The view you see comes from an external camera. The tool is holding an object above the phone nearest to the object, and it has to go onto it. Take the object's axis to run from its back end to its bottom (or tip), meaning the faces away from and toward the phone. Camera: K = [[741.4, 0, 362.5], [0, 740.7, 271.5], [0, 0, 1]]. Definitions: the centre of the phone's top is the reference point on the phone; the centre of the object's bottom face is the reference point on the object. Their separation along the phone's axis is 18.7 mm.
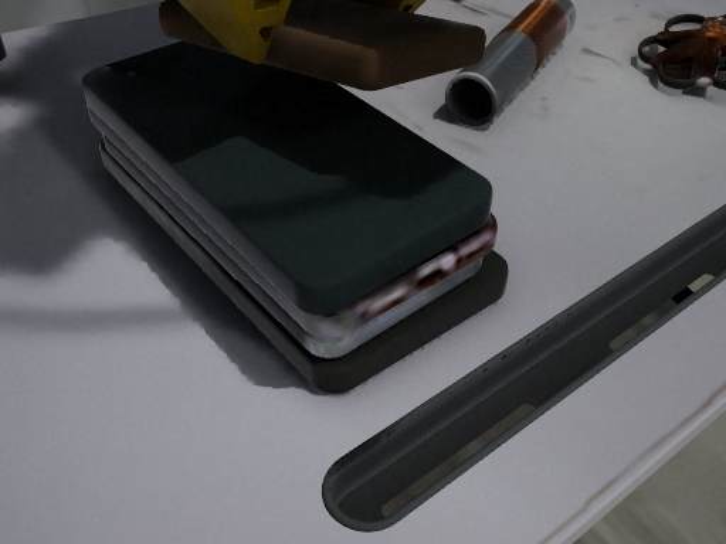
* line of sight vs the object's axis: 78°
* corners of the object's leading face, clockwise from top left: x=156, y=36, x=282, y=18, x=486, y=64, x=373, y=96

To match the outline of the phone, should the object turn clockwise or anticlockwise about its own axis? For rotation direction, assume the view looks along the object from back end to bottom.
clockwise
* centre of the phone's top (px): x=266, y=124
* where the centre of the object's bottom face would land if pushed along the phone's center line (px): x=321, y=99
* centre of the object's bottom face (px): x=319, y=49

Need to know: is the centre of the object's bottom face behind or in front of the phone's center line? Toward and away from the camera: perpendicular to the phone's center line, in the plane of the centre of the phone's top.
behind

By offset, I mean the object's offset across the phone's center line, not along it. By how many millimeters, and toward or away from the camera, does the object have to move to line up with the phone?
15 mm toward the camera.

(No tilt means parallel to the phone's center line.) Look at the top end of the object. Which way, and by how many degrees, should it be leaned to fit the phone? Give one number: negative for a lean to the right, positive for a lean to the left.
+4°

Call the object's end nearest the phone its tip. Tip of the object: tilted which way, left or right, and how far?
4° to the left

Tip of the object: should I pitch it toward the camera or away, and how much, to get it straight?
Away, 13°

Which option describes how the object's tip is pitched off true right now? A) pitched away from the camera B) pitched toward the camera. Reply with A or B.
B
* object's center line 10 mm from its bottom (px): x=320, y=19
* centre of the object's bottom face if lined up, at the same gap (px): x=262, y=73
